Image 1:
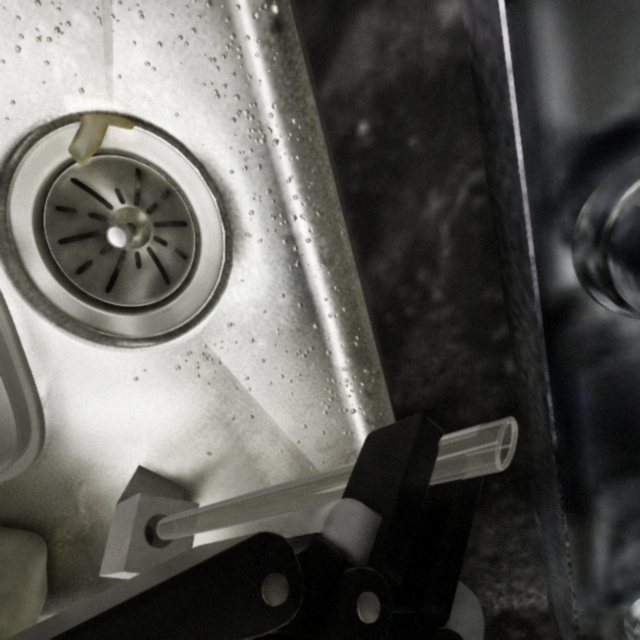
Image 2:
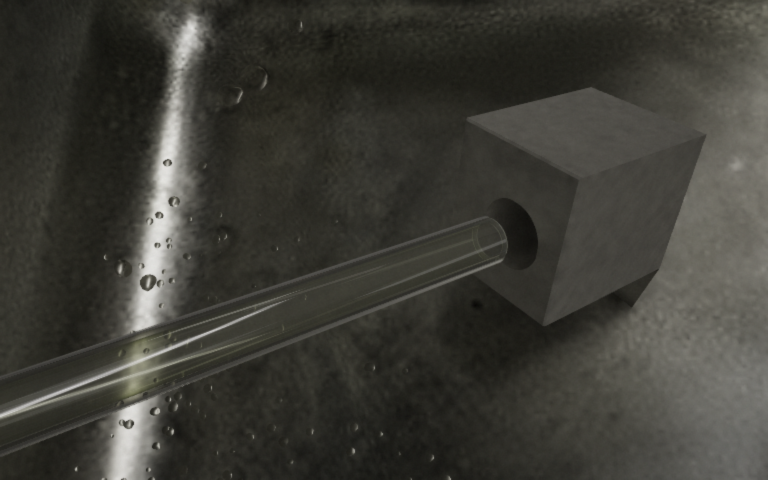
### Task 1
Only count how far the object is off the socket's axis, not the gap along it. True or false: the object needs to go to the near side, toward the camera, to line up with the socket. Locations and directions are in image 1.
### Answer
True
